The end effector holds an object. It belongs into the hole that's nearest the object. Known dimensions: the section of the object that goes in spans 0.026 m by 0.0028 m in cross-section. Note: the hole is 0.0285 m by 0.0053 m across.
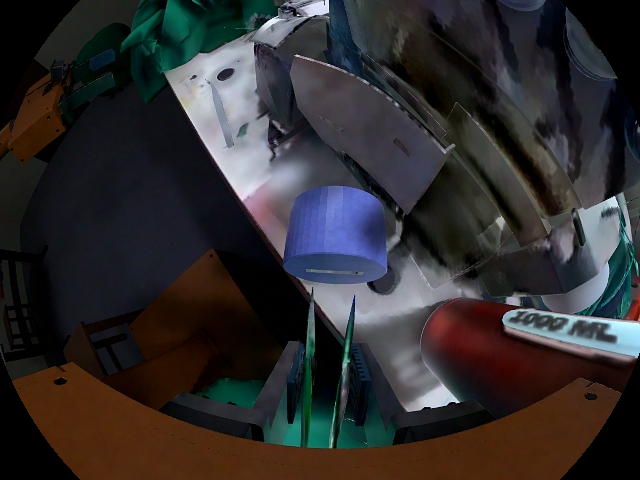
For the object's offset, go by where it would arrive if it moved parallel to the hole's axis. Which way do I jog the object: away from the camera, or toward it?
away
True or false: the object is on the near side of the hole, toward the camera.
True
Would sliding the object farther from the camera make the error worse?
No
